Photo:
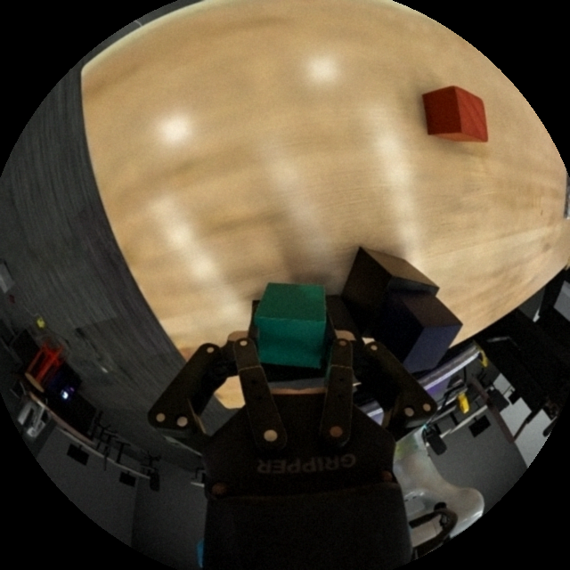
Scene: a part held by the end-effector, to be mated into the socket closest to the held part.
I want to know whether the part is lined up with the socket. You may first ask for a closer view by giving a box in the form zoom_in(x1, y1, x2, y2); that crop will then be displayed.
zoom_in(210, 240, 400, 430)
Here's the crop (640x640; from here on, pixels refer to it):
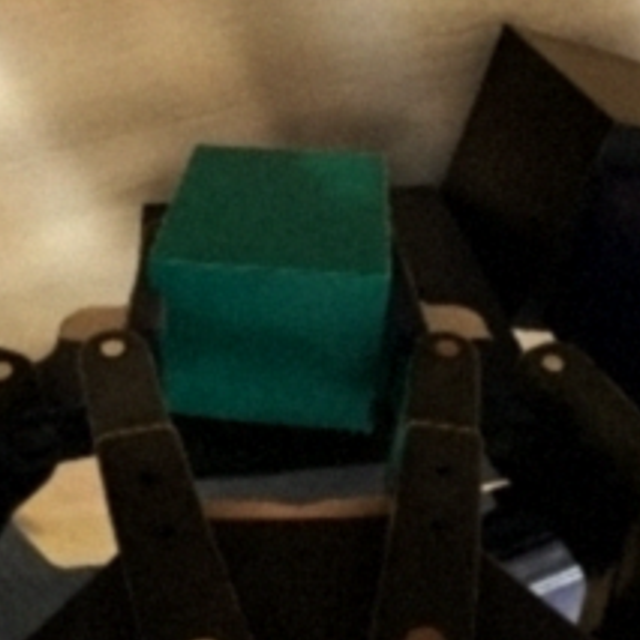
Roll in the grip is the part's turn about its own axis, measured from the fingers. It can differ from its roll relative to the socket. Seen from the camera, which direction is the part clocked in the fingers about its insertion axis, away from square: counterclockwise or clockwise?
clockwise
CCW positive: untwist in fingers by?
+9°
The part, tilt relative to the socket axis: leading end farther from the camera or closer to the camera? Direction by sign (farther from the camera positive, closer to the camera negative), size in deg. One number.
0
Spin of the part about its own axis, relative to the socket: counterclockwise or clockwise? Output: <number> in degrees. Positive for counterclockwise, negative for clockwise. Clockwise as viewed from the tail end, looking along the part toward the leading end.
-13
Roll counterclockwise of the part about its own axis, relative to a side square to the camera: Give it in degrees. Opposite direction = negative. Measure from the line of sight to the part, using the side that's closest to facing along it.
-5
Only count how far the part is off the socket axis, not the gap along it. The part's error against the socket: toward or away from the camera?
Toward
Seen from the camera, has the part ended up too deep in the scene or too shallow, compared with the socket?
Too shallow
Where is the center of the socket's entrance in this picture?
(358, 355)
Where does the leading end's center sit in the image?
(278, 357)
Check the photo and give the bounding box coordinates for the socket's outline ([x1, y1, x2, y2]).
[254, 287, 477, 438]
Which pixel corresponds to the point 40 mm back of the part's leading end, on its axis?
(281, 224)
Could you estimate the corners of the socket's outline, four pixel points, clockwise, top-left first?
(254, 302), (424, 287), (477, 412), (273, 438)
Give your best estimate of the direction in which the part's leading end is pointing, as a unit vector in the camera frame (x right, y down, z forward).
[0.01, 0.87, 0.49]
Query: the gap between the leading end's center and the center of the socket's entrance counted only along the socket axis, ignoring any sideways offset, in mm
1.7 mm
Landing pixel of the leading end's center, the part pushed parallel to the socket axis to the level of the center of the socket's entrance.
(278, 362)
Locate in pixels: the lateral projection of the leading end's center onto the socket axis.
(359, 350)
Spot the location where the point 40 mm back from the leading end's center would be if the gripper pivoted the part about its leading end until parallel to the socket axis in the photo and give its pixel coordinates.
(279, 224)
